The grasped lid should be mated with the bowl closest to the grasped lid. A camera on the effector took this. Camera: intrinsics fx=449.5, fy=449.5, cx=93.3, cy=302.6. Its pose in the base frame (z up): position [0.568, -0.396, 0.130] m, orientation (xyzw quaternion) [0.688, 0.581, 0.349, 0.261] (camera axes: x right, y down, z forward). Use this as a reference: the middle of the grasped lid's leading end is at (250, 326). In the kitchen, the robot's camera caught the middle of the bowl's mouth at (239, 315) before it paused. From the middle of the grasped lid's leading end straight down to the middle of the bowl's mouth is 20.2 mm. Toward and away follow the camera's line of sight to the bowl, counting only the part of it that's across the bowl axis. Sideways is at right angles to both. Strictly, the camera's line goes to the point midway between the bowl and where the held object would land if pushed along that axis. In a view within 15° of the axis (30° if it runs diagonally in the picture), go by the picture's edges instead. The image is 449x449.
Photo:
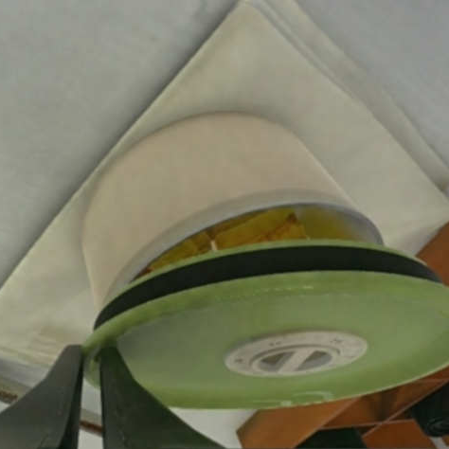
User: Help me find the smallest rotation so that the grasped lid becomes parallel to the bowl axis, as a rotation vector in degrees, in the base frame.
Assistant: [-12, -12, 0]

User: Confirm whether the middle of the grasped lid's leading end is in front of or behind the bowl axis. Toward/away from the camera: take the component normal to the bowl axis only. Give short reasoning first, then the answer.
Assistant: Leading end at (250, 326), bowl at (239, 315)
Gap along the axis ≈ 20.2 mm
Pushed straight in, it lands at (228, 282)
Its miss has a component of 33.6 px toward the viewer
Scale that way ≈ 1.4 px/mm
Offset = 33.6 / 1.4 = 24.0 mm
Answer: in front

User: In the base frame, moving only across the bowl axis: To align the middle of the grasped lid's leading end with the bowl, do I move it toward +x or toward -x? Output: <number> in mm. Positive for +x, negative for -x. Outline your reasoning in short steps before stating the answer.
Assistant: Move to the right ≈ -1.8 mm, along [-0.40, 0.91, 0.00]
Move away from the viewer ≈ 24.0 mm, along [0.91, 0.40, 0.00]
x: -1.8 × -0.4 + 24.0 × 0.91 = 22.6 mm
Answer: 22.6

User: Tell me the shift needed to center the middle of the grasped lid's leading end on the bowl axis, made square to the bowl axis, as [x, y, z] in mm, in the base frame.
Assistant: [22.7, 8.0, 0.0]

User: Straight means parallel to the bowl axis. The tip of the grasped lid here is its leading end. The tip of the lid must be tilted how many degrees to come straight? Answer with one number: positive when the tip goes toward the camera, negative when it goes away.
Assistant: -7°

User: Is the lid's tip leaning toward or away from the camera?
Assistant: It's leaning toward the camera.

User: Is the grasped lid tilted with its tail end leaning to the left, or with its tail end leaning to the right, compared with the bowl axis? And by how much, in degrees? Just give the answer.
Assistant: left, 16 deg

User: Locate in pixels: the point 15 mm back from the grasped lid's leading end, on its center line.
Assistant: (256, 368)

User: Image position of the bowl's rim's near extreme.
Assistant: (198, 233)

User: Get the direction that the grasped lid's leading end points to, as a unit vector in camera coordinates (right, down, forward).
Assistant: [0.01, -0.90, 0.44]

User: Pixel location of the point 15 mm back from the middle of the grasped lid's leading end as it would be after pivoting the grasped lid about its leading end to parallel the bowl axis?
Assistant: (268, 362)

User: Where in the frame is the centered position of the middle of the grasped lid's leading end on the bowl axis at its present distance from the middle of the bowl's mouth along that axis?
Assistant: (259, 356)
